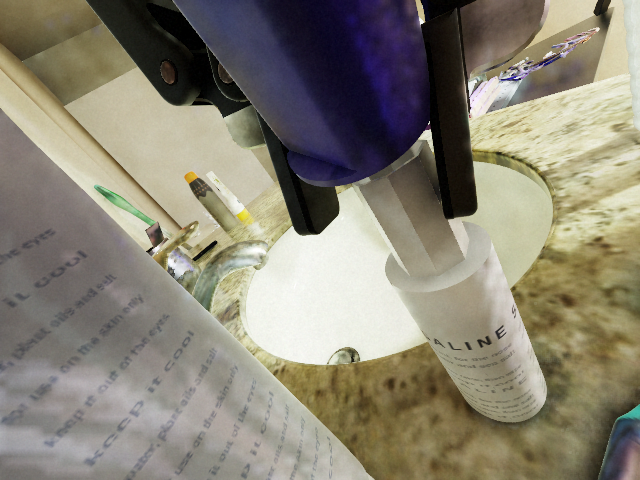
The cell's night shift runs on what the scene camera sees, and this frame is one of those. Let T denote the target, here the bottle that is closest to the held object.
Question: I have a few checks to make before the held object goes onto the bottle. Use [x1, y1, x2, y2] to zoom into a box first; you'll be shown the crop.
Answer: [200, 0, 540, 340]
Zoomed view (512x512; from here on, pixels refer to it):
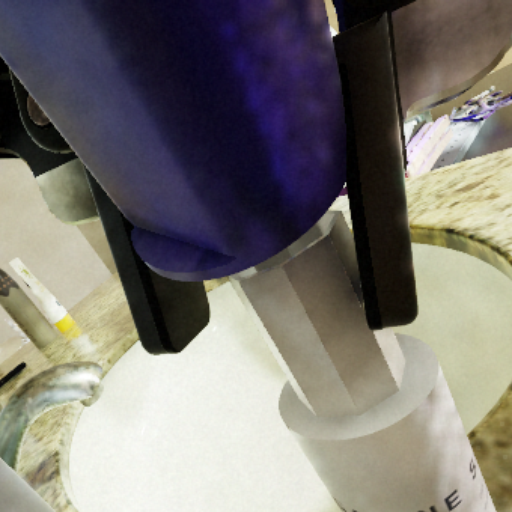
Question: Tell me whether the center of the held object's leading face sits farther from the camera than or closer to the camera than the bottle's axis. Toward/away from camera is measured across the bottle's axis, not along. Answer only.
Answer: closer
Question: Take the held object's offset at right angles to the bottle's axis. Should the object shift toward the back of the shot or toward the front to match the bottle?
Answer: Toward the back
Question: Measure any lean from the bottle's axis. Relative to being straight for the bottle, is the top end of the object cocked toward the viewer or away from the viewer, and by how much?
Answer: Toward the viewer, 27°
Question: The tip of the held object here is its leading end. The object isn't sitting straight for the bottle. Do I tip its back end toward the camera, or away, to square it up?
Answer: Away
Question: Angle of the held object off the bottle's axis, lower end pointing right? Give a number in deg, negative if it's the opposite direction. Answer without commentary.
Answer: -2
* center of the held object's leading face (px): (232, 191)
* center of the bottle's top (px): (279, 243)
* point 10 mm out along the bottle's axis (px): (255, 196)
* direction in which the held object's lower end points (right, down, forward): [0.48, 0.46, 0.75]
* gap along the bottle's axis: 14.2 mm
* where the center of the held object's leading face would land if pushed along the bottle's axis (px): (273, 267)
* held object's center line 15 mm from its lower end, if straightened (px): (181, 94)
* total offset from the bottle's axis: 10.7 mm
